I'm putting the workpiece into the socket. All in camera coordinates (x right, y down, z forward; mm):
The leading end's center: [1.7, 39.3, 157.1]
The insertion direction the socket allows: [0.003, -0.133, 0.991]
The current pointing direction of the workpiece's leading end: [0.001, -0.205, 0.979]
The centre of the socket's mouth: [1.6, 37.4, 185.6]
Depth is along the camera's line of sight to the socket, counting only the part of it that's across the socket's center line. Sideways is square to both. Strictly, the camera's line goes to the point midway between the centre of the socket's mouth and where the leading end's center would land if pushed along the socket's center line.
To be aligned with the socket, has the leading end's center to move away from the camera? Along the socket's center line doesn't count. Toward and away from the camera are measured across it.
Yes
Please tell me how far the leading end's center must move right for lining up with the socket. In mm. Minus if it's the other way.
-0.2
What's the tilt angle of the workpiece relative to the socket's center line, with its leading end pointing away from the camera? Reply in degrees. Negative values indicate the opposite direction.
-4
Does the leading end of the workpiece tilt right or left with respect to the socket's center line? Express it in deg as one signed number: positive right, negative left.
0
